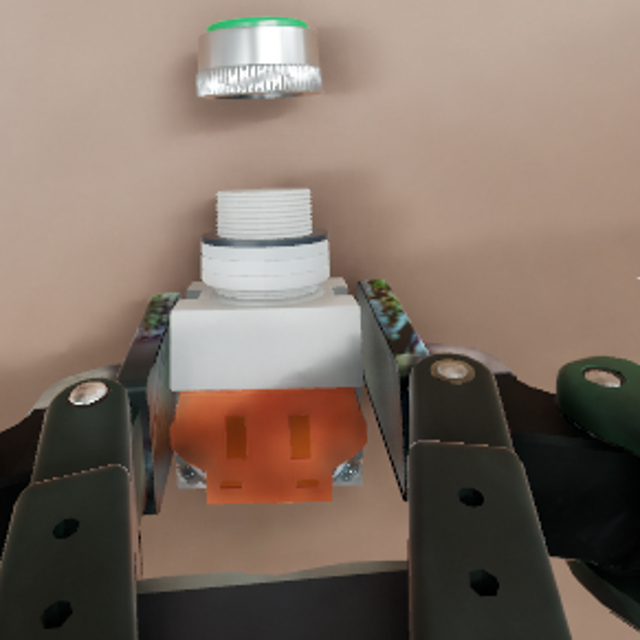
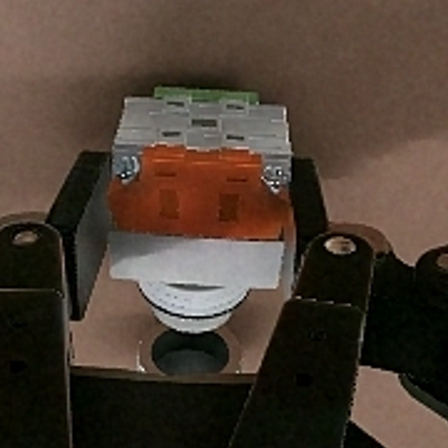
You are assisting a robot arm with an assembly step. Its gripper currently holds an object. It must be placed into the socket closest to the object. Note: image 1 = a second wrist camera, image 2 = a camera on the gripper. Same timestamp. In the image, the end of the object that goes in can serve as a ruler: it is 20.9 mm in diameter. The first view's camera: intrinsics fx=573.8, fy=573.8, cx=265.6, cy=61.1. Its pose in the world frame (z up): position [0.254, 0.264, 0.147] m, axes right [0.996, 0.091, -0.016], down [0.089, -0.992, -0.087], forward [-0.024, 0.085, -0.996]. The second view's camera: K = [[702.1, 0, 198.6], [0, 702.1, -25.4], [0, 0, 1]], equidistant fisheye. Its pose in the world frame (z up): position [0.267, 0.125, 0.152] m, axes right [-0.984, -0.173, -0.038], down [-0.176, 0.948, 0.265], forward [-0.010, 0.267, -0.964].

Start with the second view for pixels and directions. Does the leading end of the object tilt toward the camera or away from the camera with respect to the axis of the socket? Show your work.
Leading end at [192, 302]
50 mm back along its center line: [203, 142]
If it were straight, that would be at [200, 133]
The difference has a component of 8.8 px toward the camera
At about 2.32 px/mm, that's 8.8 / 2.32 = 3.8 mm
Its rear end leans asin(3.8 / 50) = 4° that way, so its leading end points away from the camera
So: away
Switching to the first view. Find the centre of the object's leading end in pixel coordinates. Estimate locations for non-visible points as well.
[263, 190]
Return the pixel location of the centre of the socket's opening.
[259, 96]
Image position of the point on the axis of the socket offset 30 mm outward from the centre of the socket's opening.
[265, 230]
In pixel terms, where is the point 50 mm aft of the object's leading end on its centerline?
[270, 437]
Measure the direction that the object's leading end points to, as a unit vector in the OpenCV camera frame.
[-0.03, -0.98, 0.18]
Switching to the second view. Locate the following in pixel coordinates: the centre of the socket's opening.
[190, 352]
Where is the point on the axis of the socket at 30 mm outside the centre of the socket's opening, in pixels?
[194, 271]
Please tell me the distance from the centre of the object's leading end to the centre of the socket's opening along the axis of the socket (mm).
21.1 mm
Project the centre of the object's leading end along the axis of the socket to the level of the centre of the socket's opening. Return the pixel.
[190, 357]
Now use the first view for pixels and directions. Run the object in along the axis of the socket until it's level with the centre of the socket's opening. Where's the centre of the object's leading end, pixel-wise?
[259, 95]
